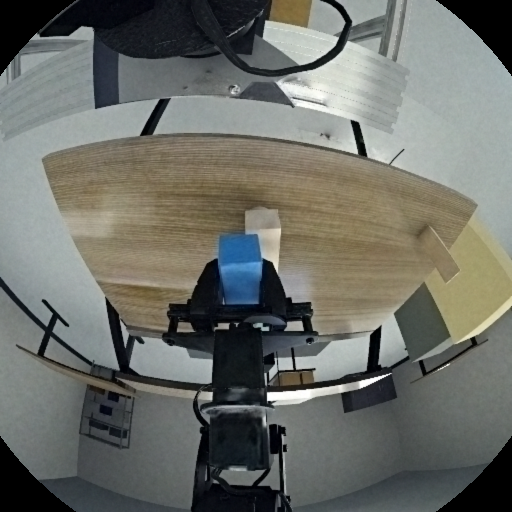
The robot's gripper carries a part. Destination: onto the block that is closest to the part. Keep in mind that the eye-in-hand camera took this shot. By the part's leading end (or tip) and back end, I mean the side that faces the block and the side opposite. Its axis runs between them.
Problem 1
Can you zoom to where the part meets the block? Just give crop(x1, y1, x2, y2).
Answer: crop(170, 170, 320, 320)
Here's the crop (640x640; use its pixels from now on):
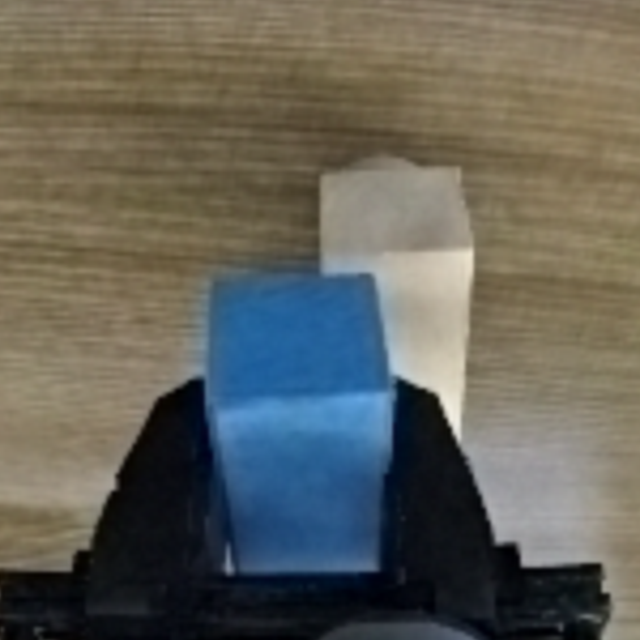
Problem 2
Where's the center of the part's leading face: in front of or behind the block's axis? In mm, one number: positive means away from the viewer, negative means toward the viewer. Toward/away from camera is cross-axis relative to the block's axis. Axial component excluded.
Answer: -10.0
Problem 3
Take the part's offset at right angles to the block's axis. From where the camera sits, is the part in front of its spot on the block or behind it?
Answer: in front
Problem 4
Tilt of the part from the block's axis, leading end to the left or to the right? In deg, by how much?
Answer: Left, 1.2°
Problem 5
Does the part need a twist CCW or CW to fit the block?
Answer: It needs a 2.5° twist CCW.
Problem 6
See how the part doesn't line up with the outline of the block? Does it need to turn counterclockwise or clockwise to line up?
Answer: counterclockwise
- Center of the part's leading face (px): (297,391)
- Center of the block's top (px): (397,365)
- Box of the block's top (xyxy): [319, 249, 475, 459]
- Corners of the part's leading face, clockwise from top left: (208,273), (376,269), (368,483), (236,486)
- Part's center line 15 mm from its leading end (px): (297,450)
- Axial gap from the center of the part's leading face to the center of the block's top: 16.2 mm
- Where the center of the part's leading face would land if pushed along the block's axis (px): (299,334)
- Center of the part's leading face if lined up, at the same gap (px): (402,422)
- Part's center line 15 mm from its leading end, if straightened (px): (296,450)
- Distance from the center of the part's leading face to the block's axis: 22.9 mm
